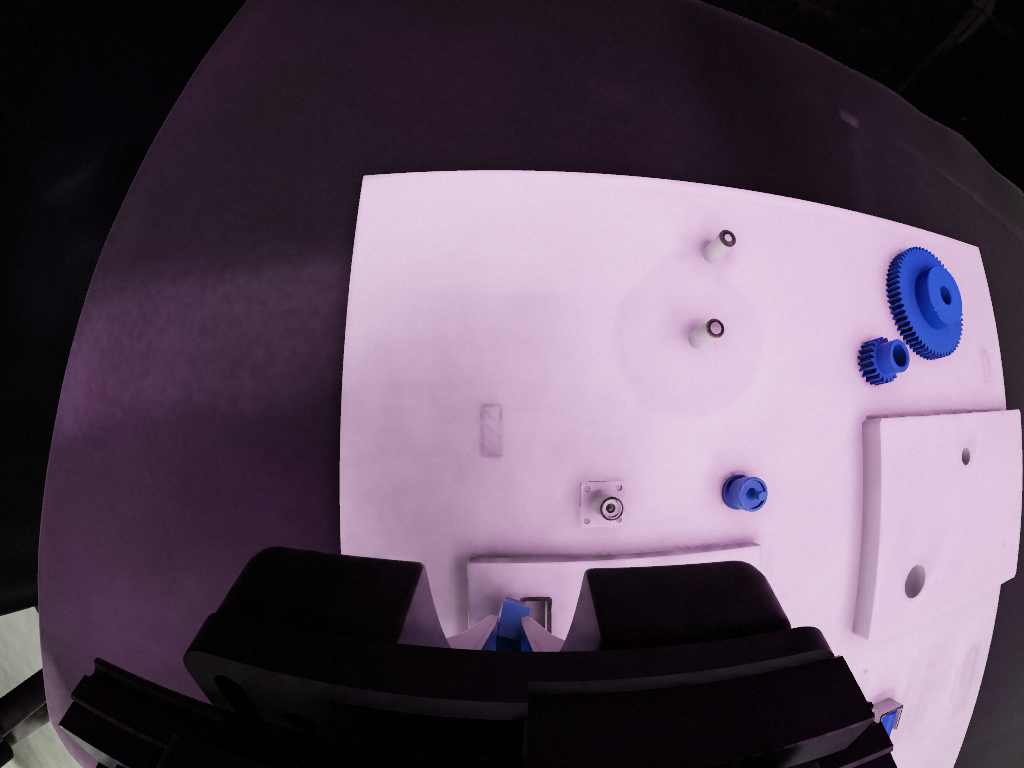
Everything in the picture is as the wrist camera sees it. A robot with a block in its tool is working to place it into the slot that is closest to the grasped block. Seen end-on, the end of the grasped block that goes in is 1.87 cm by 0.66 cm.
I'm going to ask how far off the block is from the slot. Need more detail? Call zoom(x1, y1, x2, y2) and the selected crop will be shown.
zoom(470, 560, 610, 700)
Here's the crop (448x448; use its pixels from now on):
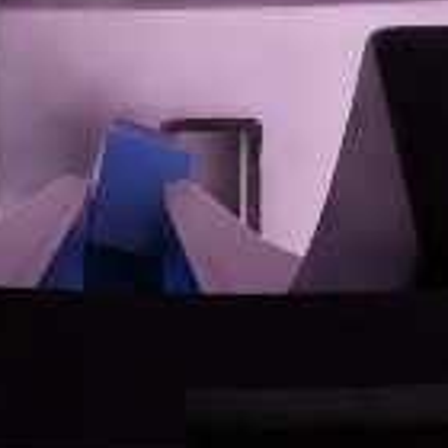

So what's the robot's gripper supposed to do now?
Turn the block 15.9 degrees counterclockwise, as seen from its rear end. Shift the block 0.0097 m right and 0.0044 m away from the camera. Then push it straight in.
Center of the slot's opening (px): (210, 212)
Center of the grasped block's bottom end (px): (122, 198)
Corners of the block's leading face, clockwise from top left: (116, 118), (173, 133), (127, 276), (71, 261)
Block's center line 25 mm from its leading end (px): (119, 287)
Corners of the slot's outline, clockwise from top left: (173, 131), (248, 130), (246, 290), (172, 291)
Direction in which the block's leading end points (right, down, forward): [0.00, 0.14, 0.99]
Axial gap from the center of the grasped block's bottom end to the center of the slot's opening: 0.0038 m
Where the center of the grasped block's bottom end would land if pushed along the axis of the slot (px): (121, 187)
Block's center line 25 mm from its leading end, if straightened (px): (125, 285)
